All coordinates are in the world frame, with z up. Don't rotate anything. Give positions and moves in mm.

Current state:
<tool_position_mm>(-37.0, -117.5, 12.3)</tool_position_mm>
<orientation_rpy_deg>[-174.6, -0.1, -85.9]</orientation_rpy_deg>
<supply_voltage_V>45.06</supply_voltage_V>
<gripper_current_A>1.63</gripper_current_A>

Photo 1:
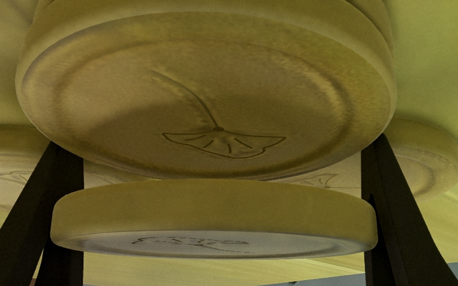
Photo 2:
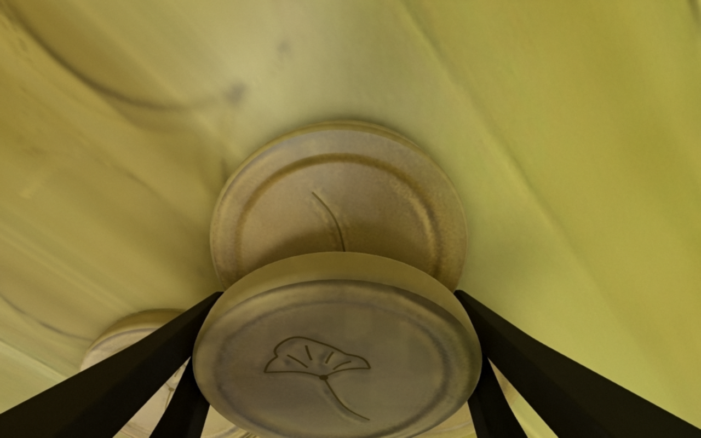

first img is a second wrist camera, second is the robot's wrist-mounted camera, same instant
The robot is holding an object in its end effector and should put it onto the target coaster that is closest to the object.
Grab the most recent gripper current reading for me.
1.63 A

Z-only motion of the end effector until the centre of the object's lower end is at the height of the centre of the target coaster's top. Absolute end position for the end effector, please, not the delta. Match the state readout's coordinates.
(-37.0, -117.5, 0.1)
